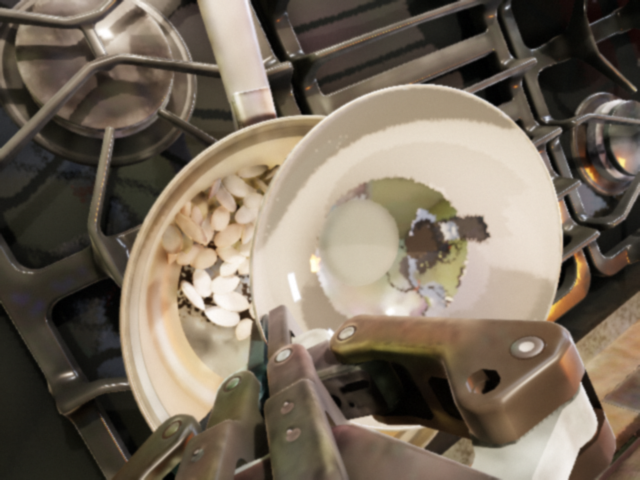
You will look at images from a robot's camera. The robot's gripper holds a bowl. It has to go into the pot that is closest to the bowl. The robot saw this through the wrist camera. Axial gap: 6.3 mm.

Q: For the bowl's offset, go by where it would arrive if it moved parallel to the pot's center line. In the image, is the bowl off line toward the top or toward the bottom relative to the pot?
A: Toward the top

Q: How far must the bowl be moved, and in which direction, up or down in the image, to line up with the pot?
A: 31.5 mm down

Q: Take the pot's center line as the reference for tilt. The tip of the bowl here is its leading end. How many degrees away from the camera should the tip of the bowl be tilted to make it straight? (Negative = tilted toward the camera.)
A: -2.7°

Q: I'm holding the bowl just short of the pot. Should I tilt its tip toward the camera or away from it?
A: Toward the camera.

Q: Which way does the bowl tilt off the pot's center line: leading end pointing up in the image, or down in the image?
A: up

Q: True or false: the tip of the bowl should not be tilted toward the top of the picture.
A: True

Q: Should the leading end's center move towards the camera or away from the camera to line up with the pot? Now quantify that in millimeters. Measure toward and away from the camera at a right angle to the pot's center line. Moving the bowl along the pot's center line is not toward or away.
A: 8.0 mm towards

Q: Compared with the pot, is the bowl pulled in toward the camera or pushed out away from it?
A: Pushed out

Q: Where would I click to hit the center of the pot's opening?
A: [329, 307]

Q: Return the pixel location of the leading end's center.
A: [358, 243]

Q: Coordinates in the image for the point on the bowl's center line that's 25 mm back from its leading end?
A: [382, 251]

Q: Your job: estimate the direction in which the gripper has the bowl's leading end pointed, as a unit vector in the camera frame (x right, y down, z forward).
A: [-0.31, -0.13, 0.94]

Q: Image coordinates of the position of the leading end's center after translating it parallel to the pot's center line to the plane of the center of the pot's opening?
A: [352, 243]

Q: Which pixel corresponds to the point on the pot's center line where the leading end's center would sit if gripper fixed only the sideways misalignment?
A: [334, 308]
